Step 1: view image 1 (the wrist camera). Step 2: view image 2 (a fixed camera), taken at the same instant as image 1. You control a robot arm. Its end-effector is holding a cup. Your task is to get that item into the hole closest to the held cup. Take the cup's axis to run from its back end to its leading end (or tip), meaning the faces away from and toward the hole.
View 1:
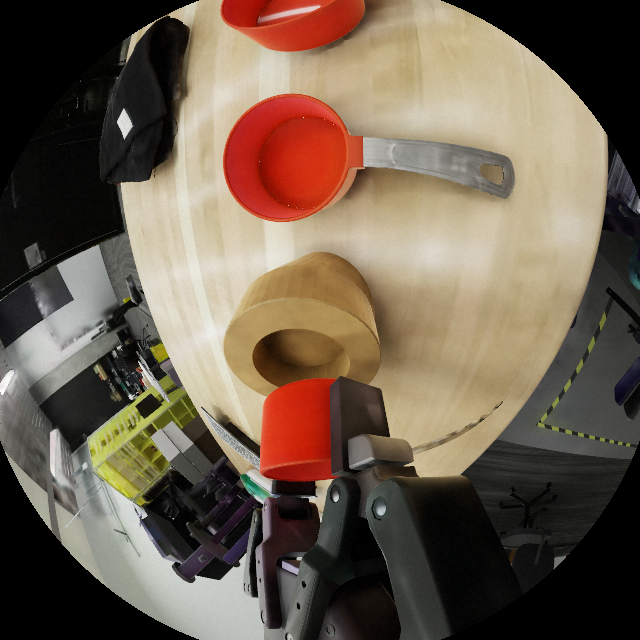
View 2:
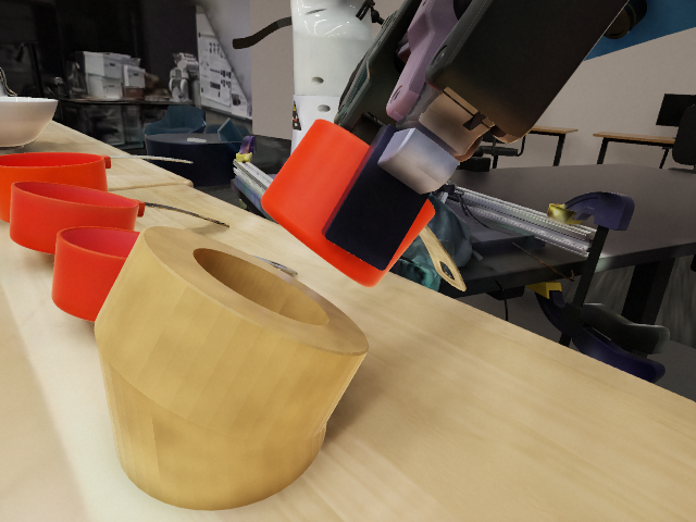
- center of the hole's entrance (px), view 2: (263, 285)
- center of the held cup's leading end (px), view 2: (314, 247)
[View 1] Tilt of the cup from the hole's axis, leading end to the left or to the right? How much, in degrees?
left, 8°
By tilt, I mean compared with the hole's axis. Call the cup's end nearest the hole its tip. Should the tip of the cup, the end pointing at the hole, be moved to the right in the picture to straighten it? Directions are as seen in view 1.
Yes
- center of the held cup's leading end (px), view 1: (314, 402)
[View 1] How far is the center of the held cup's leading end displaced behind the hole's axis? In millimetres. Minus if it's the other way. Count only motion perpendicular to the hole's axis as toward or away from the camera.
3.8
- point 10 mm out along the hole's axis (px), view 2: (277, 260)
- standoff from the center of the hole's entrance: 20.2 mm
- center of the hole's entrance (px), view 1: (300, 365)
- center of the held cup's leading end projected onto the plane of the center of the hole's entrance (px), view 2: (287, 296)
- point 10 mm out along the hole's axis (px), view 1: (298, 380)
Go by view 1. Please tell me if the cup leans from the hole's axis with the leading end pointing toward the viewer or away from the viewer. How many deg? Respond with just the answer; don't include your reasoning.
toward, 4°
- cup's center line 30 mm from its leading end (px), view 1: (321, 461)
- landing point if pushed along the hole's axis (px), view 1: (316, 371)
